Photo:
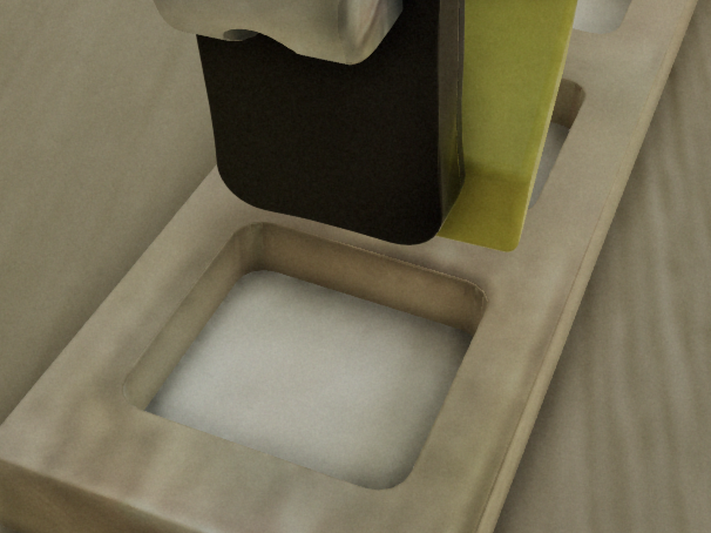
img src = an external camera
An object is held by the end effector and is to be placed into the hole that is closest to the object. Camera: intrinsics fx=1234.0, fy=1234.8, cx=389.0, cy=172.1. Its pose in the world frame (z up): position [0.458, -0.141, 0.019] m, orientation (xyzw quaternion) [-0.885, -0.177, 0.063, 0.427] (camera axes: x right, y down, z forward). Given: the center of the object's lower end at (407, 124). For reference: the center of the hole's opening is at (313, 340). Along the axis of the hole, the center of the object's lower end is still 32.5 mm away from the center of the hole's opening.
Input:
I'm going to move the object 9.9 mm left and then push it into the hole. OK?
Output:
Not yet. Swing the object's back end 5° farther from the camera, pivoting on its leading end. Turn it 7° clockwise, as seen from its back end. Then make that move, and guide it straight in.
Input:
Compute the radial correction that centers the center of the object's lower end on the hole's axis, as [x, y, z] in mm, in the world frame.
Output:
[-8.8, -4.8, 0.0]
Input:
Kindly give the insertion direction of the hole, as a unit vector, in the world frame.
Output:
[0.00, 0.00, -1.00]
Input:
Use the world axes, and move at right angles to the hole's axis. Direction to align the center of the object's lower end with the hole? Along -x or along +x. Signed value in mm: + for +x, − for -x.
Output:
-8.8
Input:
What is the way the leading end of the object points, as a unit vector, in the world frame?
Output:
[-0.05, 0.06, -1.00]
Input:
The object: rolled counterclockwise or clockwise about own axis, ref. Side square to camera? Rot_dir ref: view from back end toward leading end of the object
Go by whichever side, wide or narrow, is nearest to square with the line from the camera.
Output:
clockwise
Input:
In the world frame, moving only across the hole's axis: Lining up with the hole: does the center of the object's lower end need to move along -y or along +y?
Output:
-y
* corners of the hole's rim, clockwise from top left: (246, 214), (497, 288), (398, 499), (108, 397)
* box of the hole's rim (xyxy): [108, 214, 497, 499]
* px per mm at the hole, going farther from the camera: 6.0
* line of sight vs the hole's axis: 43°
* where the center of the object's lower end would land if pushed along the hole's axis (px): (394, 335)
